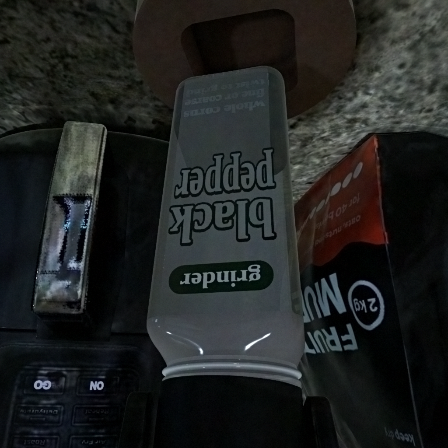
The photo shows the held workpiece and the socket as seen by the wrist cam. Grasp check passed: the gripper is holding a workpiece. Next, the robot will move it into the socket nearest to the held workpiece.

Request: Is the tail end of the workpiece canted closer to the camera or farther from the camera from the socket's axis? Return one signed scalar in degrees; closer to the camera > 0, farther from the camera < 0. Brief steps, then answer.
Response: Leading end at (235, 109)
50 mm back along its center line: (234, 187)
If it were straight, that would be at (235, 195)
The difference has a component of 7.3 px closer to the camera
At about 0.98 px/mm, that's 7.3 / 0.98 = 7.4 mm
Its tail end leans asin(7.4 / 50) = 9° that way, so its leading end points farther from the camera
Answer: 9

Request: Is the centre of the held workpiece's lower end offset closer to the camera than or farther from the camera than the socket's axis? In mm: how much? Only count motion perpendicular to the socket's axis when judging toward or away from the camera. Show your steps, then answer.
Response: Leading end at (235, 109), socket at (242, 62)
Gap along the axis ≈ 17.9 mm
Pushed straight in, it lands at (235, 82)
Its miss has a component of 19.6 px farther from the camera
Scale that way ≈ 1.44 px/mm
Offset = 19.6 / 1.44 = 13.6 mm
Answer: farther, 13.6 mm

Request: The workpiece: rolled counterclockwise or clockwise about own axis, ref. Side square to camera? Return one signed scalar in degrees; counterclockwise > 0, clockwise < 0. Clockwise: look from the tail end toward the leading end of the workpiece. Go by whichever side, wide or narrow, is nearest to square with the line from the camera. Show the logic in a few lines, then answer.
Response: Across its leading end, its midline runs from (190, 115) to (283, 102)
Square to the camera, that would run from (189, 109) to (283, 109)
So it's rolled about 11° counterclockwise
Answer: 11

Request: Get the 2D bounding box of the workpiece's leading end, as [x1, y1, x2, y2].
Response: [176, 60, 286, 146]

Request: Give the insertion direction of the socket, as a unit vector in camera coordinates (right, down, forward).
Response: [0.01, -0.93, 0.37]

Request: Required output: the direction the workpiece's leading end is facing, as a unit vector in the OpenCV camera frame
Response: [0.03, -0.86, 0.51]
